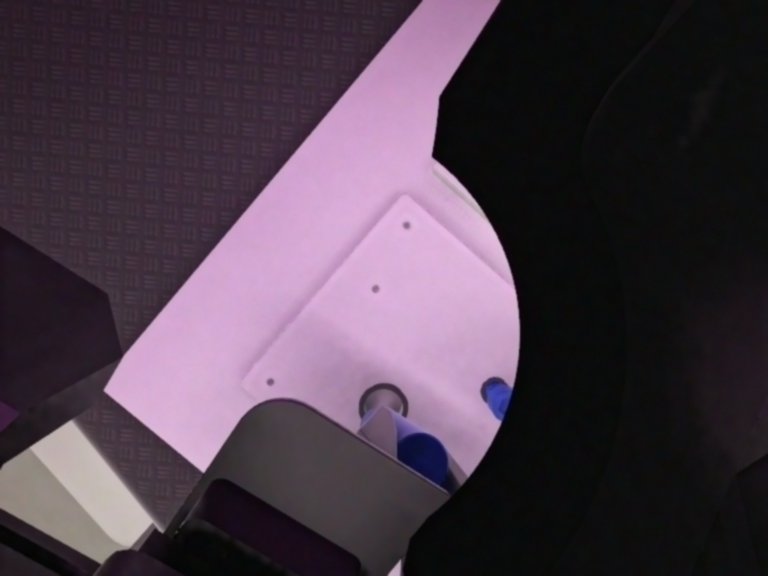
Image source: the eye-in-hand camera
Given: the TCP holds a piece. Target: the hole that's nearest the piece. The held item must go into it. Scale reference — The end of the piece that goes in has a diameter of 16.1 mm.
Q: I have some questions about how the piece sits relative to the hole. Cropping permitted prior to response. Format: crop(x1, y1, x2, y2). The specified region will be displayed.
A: crop(260, 306, 530, 576)
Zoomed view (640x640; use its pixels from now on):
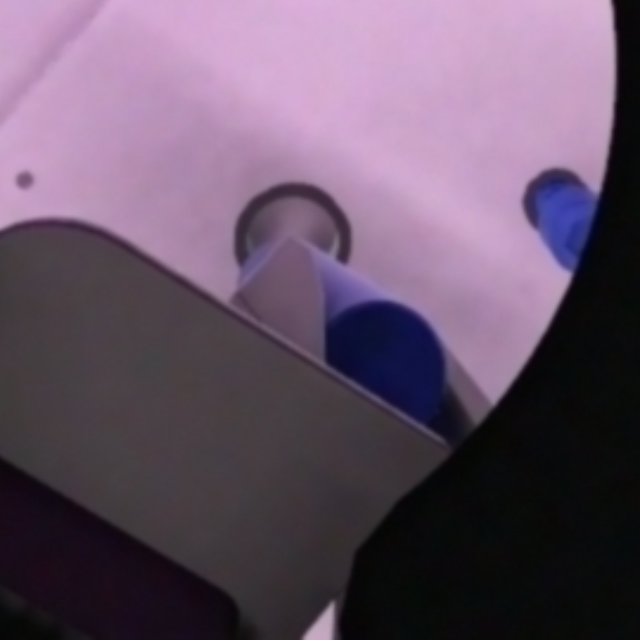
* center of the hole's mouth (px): x=292, y=242
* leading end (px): x=285, y=289
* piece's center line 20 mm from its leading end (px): x=314, y=316
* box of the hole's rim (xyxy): [246, 197, 339, 287]
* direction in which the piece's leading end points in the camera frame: [-0.21, 0.15, 0.97]
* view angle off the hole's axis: 20 degrees
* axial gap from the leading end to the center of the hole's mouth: 23.4 mm
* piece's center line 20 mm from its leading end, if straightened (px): x=284, y=349
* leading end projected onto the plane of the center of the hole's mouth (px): x=286, y=236
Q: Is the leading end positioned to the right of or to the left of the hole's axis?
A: left
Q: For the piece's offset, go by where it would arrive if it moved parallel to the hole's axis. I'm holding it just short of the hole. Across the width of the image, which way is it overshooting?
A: To the left.
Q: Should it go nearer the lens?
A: No
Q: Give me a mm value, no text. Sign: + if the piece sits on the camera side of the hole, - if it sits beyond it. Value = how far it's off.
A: 1.1
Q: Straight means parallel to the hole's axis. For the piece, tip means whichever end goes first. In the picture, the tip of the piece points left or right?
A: left
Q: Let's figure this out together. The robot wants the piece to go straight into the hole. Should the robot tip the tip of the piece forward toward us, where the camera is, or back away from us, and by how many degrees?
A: Forward toward us, 12 degrees.
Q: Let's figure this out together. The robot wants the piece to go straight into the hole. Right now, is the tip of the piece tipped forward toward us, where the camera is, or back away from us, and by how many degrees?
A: Back away from us, 12 degrees.
